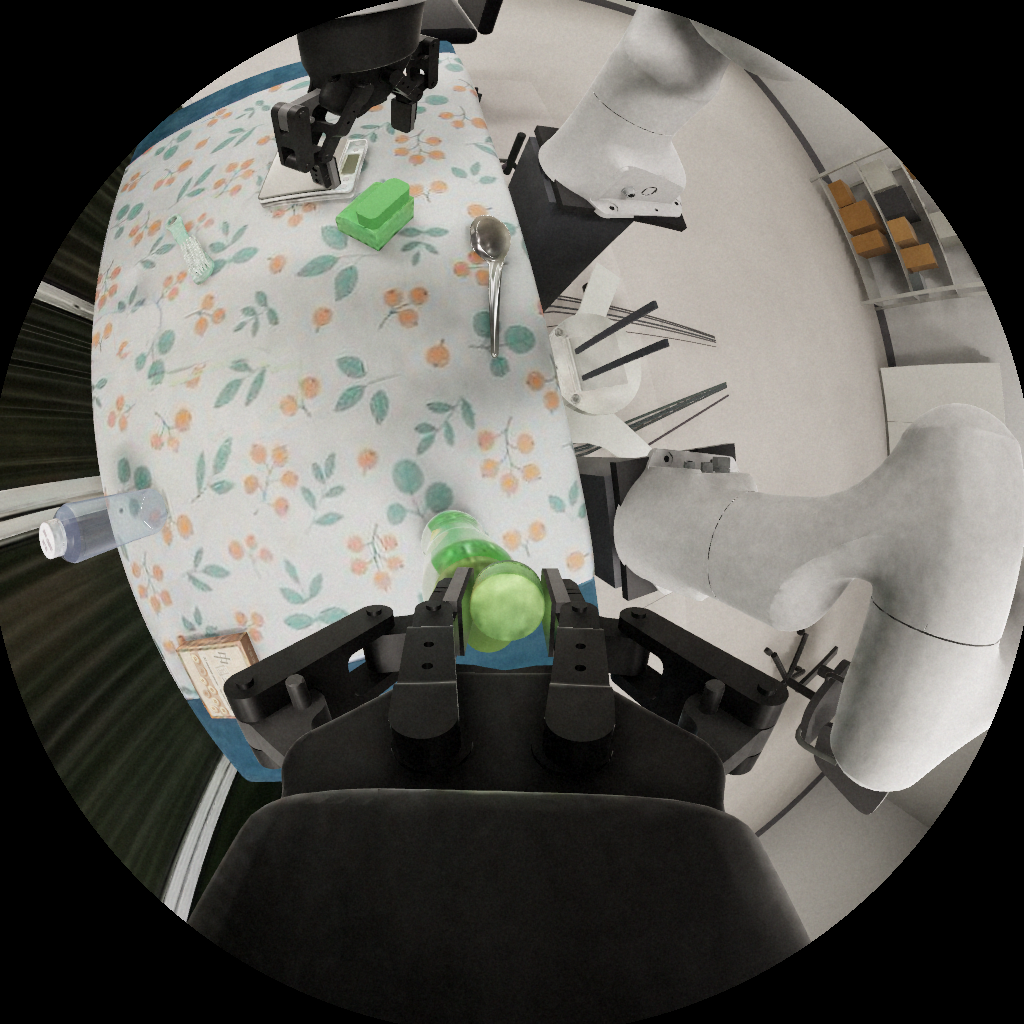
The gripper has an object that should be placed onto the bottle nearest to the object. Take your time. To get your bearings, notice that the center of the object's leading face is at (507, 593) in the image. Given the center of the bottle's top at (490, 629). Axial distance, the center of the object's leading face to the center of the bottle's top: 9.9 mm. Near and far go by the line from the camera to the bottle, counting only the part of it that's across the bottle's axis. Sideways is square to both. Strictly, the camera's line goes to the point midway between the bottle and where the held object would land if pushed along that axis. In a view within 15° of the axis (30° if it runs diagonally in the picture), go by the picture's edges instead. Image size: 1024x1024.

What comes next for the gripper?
Swing the object's back end 13° to the right and 6° away from the viewer, pivoting on its leading end. Move the object 14.6 mm to the left and 17.7 mm away from the viewer. Then slide it straight on.

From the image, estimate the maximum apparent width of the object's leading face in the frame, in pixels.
70 px

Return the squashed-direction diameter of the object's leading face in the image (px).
64 px

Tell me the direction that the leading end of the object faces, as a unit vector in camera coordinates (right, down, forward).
[0.01, -0.15, 0.99]

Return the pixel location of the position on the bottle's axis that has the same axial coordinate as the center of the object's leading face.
(494, 639)

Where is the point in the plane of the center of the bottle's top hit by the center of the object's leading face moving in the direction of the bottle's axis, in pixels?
(502, 585)

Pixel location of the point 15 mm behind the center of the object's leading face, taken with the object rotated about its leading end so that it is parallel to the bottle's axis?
(516, 606)

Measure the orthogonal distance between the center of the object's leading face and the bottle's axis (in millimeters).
23.0 mm
